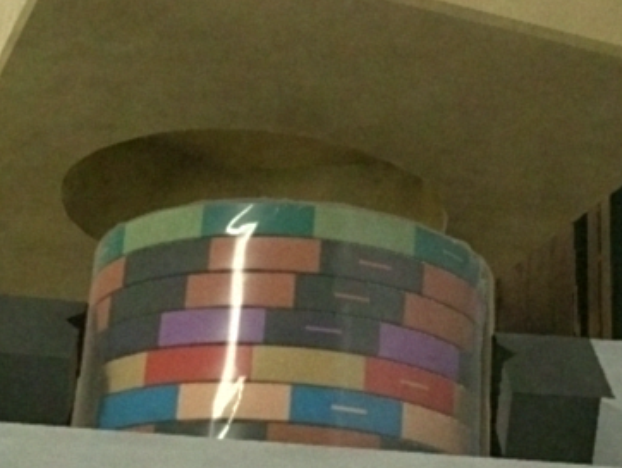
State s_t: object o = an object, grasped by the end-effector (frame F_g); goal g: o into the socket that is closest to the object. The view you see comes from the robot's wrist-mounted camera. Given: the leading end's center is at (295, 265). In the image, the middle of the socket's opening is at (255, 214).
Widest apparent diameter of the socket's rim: 387 px
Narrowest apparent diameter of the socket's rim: 153 px
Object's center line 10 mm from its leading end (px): (287, 361)
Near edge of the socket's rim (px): (260, 130)
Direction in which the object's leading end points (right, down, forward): [0.06, -0.88, 0.48]
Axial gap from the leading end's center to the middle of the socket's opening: 8.7 mm
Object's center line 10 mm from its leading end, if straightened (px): (287, 360)
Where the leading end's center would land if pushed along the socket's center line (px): (301, 188)
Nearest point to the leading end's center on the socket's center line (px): (248, 289)
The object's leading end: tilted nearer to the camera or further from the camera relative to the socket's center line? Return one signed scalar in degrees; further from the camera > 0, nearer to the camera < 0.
-2
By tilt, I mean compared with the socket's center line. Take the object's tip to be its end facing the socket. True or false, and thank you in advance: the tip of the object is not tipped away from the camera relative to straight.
True
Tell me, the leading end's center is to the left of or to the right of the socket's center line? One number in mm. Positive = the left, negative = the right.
-4.7
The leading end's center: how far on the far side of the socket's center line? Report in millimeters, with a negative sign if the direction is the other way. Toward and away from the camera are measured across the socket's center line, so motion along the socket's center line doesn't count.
-8.0
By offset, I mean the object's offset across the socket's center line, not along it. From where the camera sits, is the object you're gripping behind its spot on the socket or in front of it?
In front
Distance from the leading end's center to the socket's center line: 9.2 mm
